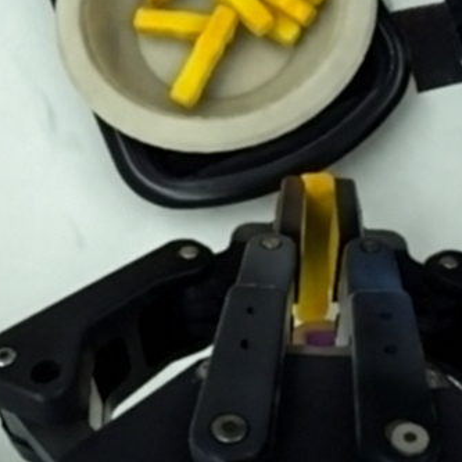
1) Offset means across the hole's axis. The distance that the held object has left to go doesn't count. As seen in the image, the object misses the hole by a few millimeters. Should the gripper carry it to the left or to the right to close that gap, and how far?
To the right, 7.2 mm
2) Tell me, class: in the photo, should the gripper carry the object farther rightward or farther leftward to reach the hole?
It should carry it farther rightward.
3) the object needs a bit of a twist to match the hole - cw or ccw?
cw
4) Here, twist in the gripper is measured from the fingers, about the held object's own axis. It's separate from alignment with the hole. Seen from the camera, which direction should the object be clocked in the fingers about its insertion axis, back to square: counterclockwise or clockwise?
clockwise
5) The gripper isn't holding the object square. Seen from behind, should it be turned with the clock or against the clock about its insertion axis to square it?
It should be turned with the clock.
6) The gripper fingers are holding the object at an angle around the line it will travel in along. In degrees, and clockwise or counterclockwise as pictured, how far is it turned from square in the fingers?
14 degrees, counterclockwise
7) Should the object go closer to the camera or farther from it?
Farther
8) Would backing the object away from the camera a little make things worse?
No
